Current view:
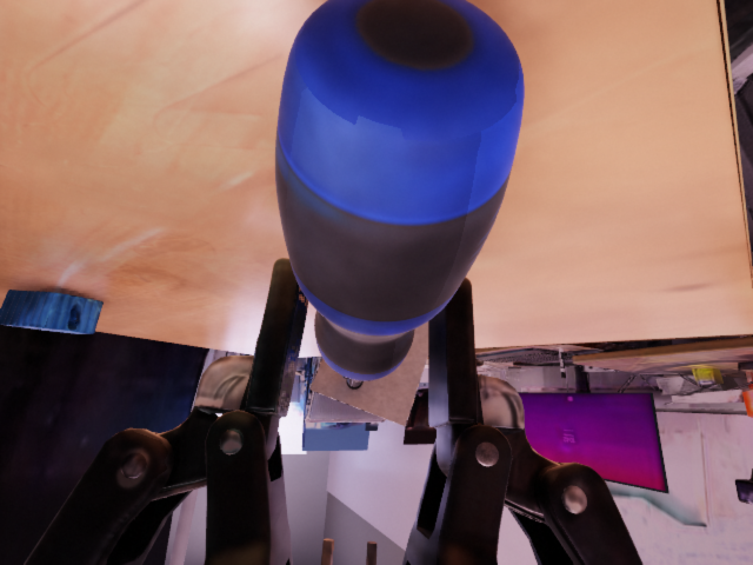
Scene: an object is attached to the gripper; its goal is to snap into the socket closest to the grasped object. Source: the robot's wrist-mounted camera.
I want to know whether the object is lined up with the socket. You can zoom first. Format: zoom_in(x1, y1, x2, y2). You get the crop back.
zoom_in(290, 320, 410, 440)
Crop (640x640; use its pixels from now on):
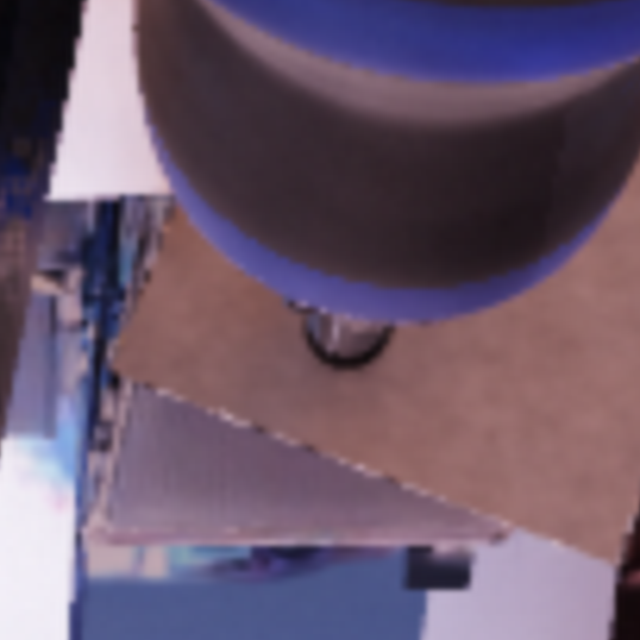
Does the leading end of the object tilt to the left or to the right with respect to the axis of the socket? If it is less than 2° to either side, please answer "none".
none
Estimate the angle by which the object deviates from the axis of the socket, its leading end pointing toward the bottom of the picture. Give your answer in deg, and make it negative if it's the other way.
+9
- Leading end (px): (347, 318)
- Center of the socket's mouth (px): (349, 322)
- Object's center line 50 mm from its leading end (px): (372, 182)
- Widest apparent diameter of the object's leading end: 77 px
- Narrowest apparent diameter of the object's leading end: 76 px
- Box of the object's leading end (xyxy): [309, 280, 386, 356]
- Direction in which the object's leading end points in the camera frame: [-0.09, 0.44, 0.89]
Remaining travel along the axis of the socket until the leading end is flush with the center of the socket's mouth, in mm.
Unclear when looking along the axis: probably 0 to 8 mm. A side view would settle it.
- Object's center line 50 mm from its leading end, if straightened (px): (359, 282)
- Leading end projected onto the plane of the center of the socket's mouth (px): (347, 318)
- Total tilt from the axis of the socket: 9°
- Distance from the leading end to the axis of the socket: 0 mm
